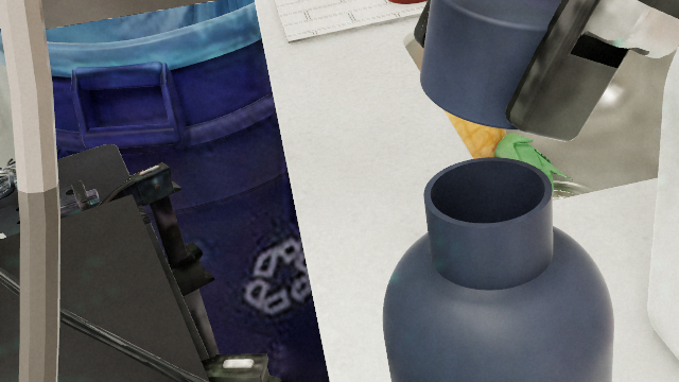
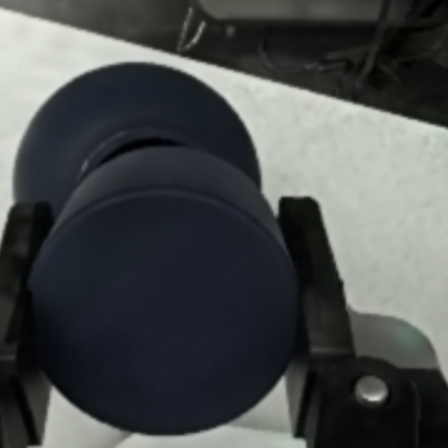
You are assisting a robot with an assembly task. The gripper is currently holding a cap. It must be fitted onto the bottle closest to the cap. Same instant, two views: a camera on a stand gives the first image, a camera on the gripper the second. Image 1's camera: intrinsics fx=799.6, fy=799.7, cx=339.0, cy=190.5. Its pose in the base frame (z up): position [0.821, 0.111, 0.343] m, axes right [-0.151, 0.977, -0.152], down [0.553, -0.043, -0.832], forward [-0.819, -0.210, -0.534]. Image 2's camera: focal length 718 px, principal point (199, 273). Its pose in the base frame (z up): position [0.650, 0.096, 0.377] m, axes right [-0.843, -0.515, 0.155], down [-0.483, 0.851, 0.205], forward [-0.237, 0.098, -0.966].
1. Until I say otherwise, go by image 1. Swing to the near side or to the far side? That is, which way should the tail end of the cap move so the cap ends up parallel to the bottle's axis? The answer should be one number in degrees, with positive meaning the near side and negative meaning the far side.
-2

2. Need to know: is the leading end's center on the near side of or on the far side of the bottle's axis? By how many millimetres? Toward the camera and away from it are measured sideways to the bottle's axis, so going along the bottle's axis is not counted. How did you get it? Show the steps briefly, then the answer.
Leading end at (497, 89), bottle at (486, 190)
Gap along the axis ≈ 30.6 mm
Pushed straight on, it lands at (502, 185)
Its miss has a component of 4.3 px to the far side
Scale that way ≈ 1.91 px/mm
Offset = 4.3 / 1.91 = 2.3 mm
Answer: far side, 2.3 mm

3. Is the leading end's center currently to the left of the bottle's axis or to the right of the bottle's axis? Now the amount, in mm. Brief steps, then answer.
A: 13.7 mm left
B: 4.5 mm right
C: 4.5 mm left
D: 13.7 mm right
Leading end at (497, 89), bottle at (486, 190)
Gap along the axis ≈ 30.6 mm
Pushed straight on, it lands at (502, 185)
Its miss has a component of 16.1 px right
Scale that way ≈ 3.54 px/mm
Offset = 16.1 / 3.54 = 4.5 mm
Answer: B

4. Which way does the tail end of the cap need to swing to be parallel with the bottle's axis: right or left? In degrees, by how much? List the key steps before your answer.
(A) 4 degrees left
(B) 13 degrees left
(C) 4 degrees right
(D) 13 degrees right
Leading end at (497, 89)
20 mm back along its center line: (512, 20)
If it were straight, that would be at (494, 18)
The difference has a component of 18.2 px right
At about 4.03 px/mm, that's 18.2 / 4.03 = 4.5 mm
Its tail end leans asin(4.5 / 20) = 13° that way, so its leading end points left
Answer: B
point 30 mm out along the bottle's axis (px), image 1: (480, 96)
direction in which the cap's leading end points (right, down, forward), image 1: [-0.07, 0.80, 0.59]
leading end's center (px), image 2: (169, 256)
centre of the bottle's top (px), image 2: (154, 210)
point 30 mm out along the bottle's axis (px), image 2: (170, 229)
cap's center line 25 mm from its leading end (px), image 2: (164, 313)
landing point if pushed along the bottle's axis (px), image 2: (153, 232)

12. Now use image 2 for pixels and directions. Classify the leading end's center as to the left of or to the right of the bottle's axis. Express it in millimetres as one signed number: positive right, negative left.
-0.3
